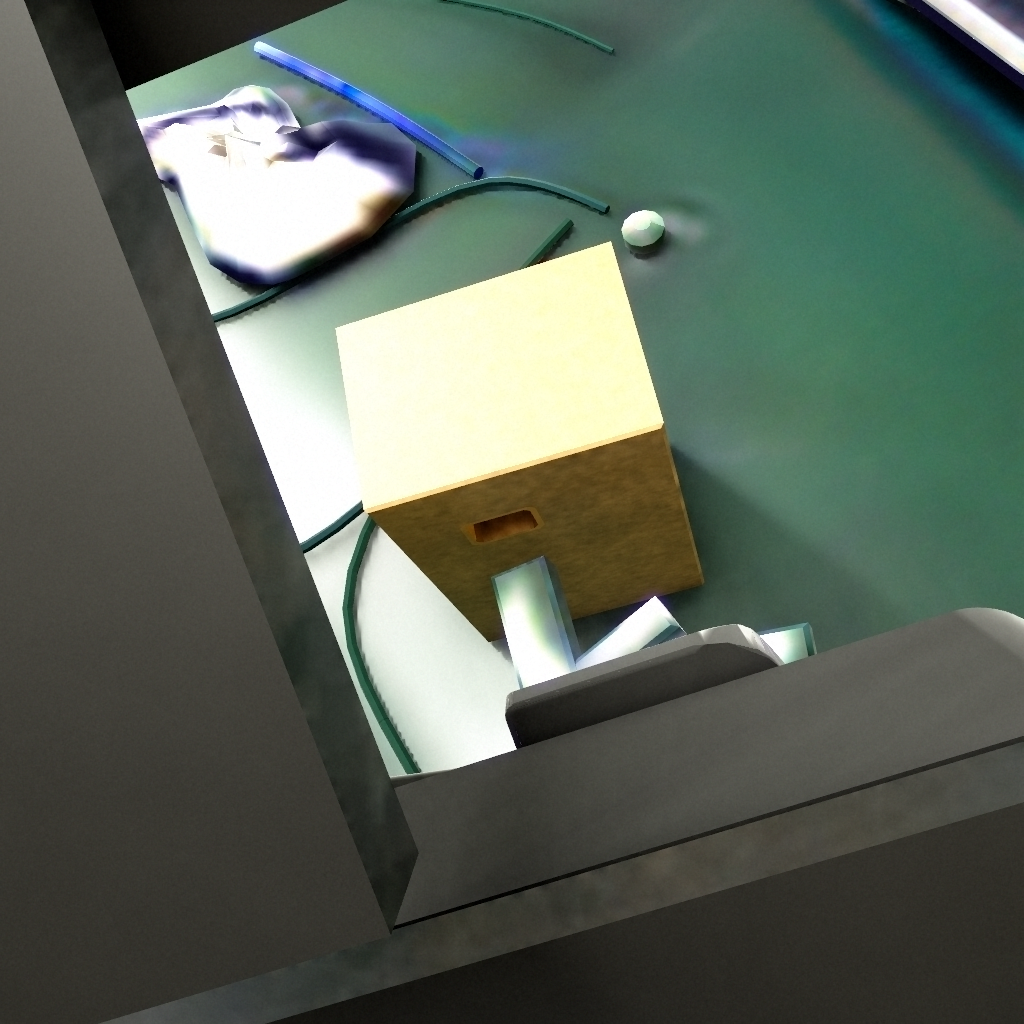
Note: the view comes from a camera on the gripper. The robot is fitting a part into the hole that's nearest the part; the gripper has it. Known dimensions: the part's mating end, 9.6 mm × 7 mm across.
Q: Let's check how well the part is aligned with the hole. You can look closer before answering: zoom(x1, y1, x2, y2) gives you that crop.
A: zoom(440, 490, 680, 730)
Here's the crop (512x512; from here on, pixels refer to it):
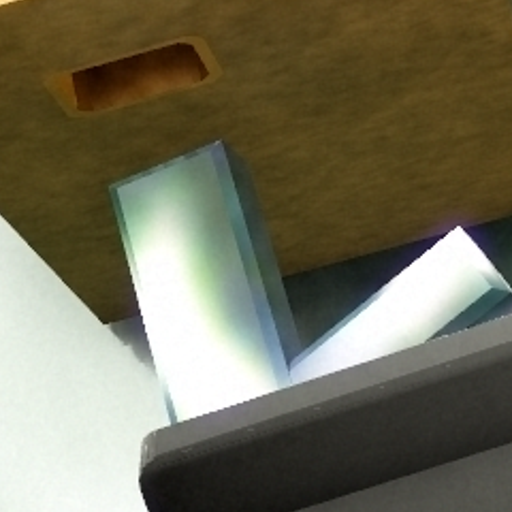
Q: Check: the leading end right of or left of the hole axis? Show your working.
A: Leading end at (178, 171), hole at (134, 78)
Gap along the axis ≈ 7.7 mm
Pushed straight in, it lands at (157, 76)
Its miss has a component of 23.3 px right
Scale that way ≈ 13.59 px/mm
Offset = 23.3 / 13.59 = 1.7 mm
So: right
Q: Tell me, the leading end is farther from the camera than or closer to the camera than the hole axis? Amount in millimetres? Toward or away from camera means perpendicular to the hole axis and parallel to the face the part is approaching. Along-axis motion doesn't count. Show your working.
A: Leading end at (178, 171), hole at (134, 78)
Gap along the axis ≈ 7.7 mm
Pushed straight in, it lands at (157, 76)
Its miss has a component of 3.0 px farther from the camera
Scale that way ≈ 5.55 px/mm
Offset = 3.0 / 5.55 = 0.5 mm
So: farther, 0.5 mm
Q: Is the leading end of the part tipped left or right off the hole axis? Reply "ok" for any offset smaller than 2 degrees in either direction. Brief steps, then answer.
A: Leading end at (178, 171)
10 mm back along its center line: (206, 298)
If it were straight, that would be at (206, 299)
The difference has a component of 0.0 px right
At about 14.17 px/mm, that's 0.0 / 14.17 = 0.0 mm
Its tail end leans asin(0.0 / 10) = 0° that way
So: ok
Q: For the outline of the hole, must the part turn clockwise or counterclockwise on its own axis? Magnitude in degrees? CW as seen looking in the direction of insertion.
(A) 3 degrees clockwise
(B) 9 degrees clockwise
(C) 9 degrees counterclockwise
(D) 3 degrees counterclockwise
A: B
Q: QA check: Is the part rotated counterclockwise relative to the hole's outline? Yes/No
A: Yes
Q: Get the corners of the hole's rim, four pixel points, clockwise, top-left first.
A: (54, 78), (189, 39), (212, 78), (81, 115)
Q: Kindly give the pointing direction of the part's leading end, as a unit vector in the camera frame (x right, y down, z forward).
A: [-0.19, -0.88, 0.44]
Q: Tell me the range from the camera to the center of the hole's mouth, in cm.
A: 17.6 cm
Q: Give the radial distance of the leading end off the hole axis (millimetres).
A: 1.8 mm
